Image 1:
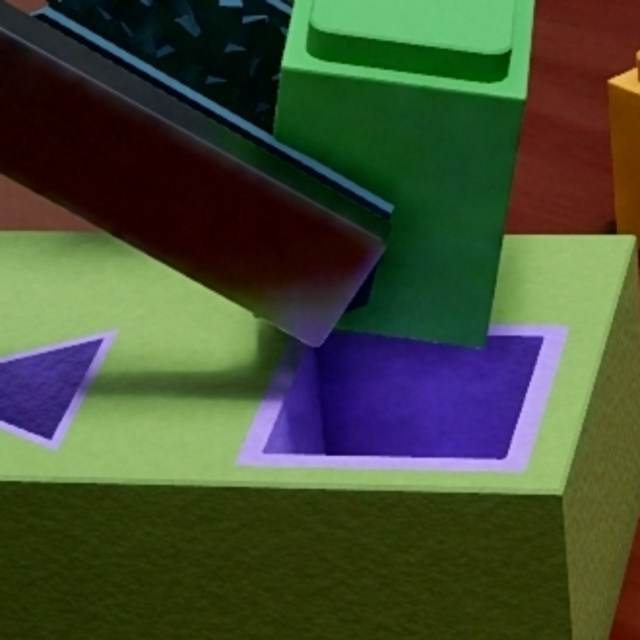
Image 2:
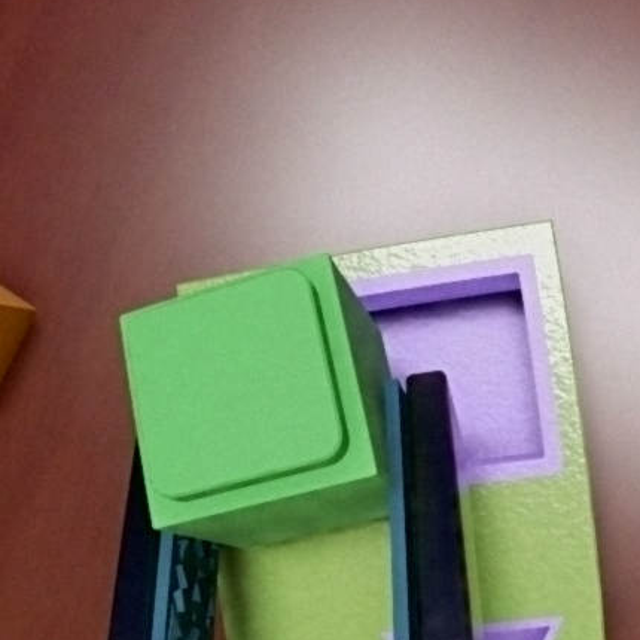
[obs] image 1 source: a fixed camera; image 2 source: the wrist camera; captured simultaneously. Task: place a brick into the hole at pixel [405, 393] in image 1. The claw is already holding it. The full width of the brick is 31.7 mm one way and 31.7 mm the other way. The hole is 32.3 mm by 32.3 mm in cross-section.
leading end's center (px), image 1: (377, 273)
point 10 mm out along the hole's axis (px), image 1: (399, 328)
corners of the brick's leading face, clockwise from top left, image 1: (274, 200), (496, 231), (485, 350), (251, 317)
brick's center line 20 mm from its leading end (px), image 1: (394, 147)
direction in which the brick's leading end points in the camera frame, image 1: [-0.09, 0.80, 0.59]
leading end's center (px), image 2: (312, 439)
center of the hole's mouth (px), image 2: (440, 376)
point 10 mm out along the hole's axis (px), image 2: (433, 375)
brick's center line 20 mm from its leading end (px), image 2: (279, 416)
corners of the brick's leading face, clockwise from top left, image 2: (212, 377), (381, 330), (421, 507), (243, 549)
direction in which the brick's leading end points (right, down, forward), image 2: [0.27, 0.12, 0.95]
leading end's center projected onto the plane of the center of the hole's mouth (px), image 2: (320, 438)
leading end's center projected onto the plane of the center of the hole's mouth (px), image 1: (380, 310)
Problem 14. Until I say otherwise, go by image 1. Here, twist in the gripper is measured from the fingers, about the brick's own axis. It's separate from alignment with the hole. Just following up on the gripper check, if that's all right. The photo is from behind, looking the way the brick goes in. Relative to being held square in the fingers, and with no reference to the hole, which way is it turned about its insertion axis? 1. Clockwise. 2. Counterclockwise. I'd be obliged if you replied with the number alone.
2
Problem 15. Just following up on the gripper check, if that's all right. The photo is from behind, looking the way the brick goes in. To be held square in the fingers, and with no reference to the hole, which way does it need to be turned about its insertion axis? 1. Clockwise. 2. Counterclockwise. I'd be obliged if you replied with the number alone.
1
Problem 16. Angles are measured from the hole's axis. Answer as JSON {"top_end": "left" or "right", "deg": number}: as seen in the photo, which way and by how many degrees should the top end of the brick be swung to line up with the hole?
{"top_end": "left", "deg": 12}
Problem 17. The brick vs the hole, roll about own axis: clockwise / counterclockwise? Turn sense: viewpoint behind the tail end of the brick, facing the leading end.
counterclockwise
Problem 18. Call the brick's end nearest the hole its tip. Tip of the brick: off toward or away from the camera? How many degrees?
Away, 4°
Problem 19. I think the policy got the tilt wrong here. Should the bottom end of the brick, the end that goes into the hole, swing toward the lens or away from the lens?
toward
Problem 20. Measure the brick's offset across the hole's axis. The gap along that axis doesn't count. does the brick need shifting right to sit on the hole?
yes
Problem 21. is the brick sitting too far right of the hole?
no
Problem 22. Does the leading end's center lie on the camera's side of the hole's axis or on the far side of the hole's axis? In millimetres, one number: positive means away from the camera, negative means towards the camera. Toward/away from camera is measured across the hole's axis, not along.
23.9
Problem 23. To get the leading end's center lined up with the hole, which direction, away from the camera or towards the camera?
towards
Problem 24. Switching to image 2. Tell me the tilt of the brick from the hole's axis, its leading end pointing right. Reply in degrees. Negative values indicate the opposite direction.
1
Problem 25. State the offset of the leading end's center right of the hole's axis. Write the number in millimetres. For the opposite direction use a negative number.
-21.4
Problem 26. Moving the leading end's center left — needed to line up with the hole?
no
